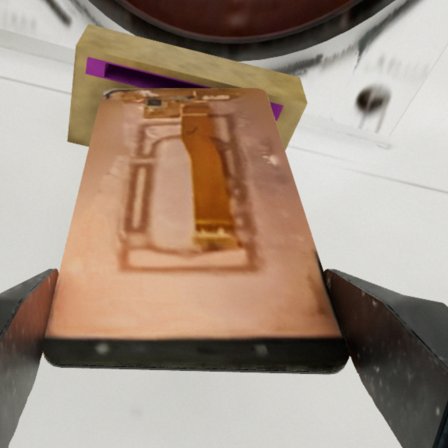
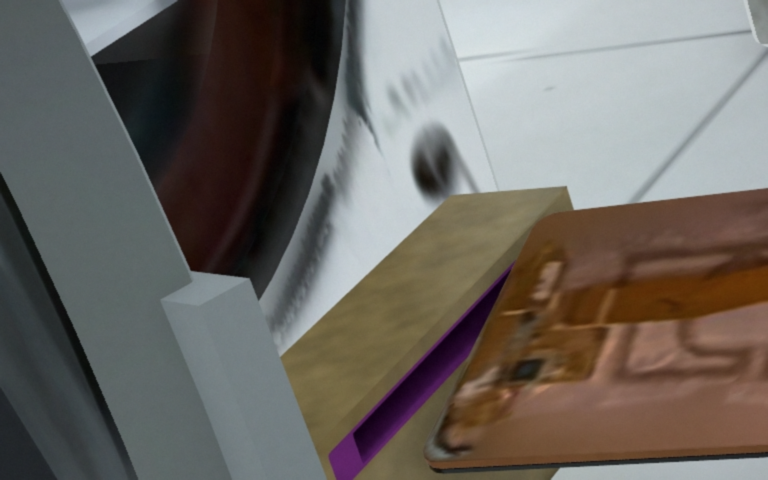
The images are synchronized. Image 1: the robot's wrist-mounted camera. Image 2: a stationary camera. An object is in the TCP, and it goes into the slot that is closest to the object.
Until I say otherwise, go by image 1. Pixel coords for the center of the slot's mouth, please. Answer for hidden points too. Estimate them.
(184, 89)
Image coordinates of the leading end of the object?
(183, 91)
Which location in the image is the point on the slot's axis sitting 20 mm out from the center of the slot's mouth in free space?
(182, 108)
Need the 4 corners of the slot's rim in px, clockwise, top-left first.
(105, 62), (265, 102), (260, 115), (103, 76)
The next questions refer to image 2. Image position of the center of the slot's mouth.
(454, 347)
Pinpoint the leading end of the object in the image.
(482, 337)
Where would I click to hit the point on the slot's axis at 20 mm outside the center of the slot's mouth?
(541, 344)
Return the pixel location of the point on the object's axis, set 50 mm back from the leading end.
(720, 317)
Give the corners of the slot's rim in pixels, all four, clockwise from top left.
(535, 243), (544, 270), (363, 464), (352, 434)
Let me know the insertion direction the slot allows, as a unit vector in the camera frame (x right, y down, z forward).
[-0.82, 0.05, 0.57]
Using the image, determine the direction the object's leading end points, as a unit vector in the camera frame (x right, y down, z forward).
[-0.85, 0.09, 0.52]
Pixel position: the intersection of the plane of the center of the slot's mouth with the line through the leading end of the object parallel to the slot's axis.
(448, 338)
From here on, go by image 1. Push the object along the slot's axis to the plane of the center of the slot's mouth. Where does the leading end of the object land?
(184, 83)
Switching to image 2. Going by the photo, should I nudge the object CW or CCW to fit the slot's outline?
Nudge it 12° CW.
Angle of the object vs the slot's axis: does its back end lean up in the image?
yes
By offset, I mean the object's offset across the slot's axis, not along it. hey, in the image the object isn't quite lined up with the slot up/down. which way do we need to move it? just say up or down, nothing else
down
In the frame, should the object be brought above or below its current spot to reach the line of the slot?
Below
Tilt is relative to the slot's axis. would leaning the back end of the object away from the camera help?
no
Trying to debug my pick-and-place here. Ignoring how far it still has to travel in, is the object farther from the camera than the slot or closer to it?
Closer
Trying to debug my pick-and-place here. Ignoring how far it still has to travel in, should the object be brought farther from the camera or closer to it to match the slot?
Farther
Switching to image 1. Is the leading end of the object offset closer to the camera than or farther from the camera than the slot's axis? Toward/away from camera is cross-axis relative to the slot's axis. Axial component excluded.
closer
